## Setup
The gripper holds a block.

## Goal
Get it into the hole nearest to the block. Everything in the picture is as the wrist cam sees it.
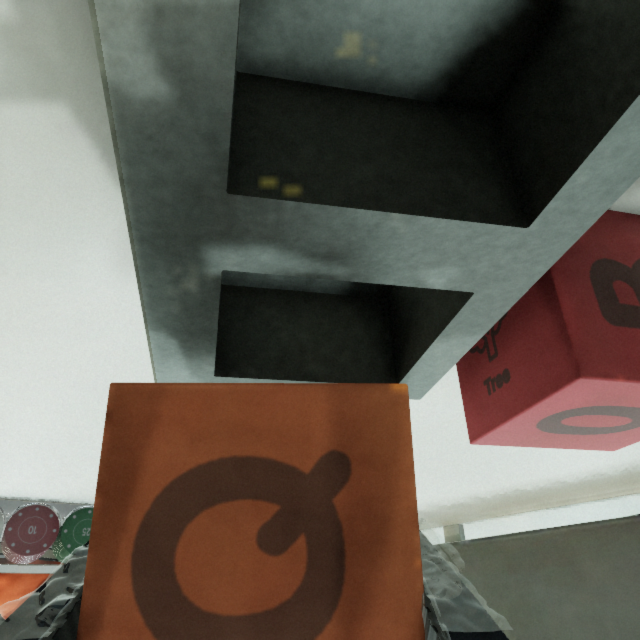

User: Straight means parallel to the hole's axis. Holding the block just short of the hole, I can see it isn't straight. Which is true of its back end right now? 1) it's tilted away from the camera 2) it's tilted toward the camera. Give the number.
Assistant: 1
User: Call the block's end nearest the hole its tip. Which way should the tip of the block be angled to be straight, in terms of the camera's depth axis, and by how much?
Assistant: Away from the camera, 8°
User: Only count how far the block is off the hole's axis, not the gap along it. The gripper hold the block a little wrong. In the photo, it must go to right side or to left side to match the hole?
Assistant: Right side
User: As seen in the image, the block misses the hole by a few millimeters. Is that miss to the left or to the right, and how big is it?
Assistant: To the left, 13.6 mm
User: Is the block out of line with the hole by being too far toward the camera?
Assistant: Yes
